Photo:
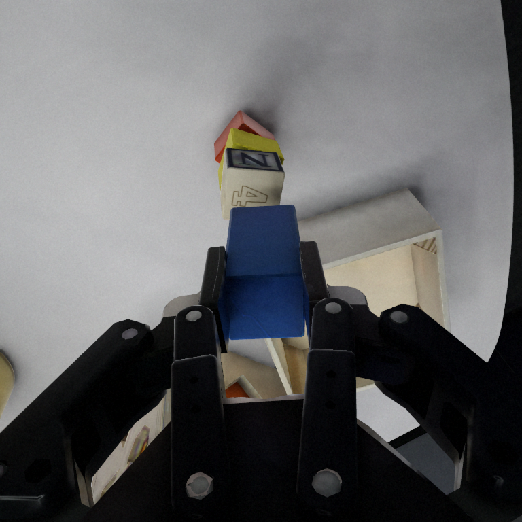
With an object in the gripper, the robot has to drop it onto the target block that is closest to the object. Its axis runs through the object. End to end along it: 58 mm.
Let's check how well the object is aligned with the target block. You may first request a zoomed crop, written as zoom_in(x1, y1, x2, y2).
zoom_in(170, 120, 390, 340)
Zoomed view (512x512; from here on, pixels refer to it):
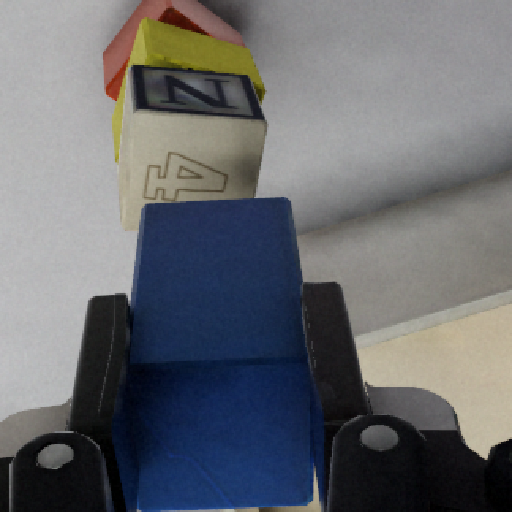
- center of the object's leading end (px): (218, 264)
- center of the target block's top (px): (193, 178)
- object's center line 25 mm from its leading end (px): (219, 329)
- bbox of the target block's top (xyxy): [120, 108, 269, 241]
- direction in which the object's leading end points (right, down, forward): [0.00, -0.52, 0.85]
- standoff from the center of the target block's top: 3.08 cm
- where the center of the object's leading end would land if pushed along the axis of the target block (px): (203, 195)
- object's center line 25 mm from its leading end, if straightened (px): (233, 333)
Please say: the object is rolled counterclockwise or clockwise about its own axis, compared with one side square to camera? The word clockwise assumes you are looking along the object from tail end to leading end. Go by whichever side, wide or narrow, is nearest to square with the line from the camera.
counterclockwise
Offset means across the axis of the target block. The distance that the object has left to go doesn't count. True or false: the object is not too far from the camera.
False
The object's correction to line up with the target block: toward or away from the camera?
Toward
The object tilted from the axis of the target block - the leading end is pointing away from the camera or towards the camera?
away
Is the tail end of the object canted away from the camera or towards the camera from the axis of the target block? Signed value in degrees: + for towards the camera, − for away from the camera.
3
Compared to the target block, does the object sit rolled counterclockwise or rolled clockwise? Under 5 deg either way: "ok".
counterclockwise
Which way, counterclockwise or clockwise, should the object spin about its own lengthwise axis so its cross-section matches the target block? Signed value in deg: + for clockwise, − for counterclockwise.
11
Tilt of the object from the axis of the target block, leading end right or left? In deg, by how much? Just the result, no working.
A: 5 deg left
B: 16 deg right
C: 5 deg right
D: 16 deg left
C
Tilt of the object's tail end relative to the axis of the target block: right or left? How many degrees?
5 deg left
